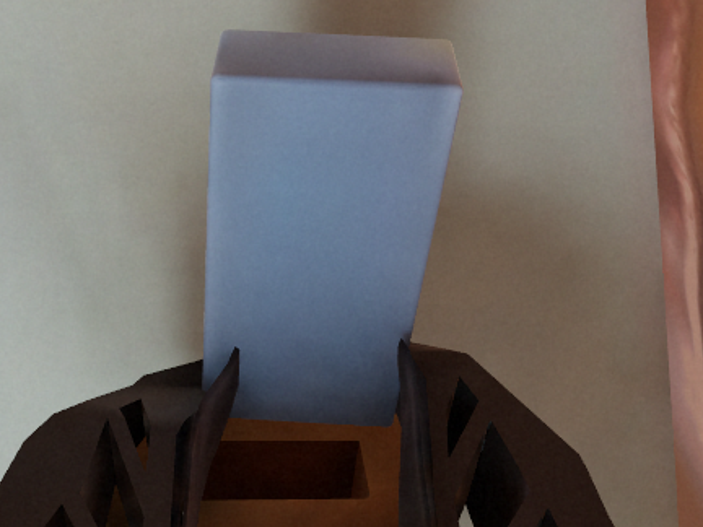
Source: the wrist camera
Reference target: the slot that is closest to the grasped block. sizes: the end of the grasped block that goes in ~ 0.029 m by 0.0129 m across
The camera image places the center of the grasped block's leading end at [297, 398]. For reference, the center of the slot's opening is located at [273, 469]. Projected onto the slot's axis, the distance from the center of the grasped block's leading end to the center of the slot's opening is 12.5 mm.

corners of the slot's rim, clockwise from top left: [180, 440], [359, 440], [373, 499], [181, 500]
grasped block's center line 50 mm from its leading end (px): [330, 109]
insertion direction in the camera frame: [-0.02, 0.84, 0.55]
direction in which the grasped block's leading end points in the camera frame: [-0.02, 0.77, 0.64]
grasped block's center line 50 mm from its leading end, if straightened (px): [327, 91]
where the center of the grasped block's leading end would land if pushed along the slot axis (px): [291, 459]

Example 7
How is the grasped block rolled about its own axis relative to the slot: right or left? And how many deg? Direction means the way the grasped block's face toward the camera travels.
left, 5.9°

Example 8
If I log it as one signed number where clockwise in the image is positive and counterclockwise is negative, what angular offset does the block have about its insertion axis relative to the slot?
5.9°

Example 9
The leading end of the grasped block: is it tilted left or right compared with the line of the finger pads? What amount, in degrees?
left, 0.8°

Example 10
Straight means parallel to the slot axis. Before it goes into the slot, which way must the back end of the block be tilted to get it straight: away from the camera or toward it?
The back end must be tilted 6.2° away from the camera.

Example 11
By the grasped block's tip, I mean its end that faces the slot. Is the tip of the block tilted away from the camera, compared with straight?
Yes

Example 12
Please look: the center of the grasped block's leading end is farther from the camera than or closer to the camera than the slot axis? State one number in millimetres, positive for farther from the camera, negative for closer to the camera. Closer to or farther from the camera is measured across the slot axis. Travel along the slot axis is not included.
2.9

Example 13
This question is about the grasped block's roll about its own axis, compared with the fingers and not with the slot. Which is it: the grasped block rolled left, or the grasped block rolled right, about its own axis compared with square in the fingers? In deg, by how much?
0.0°
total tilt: 6.2°
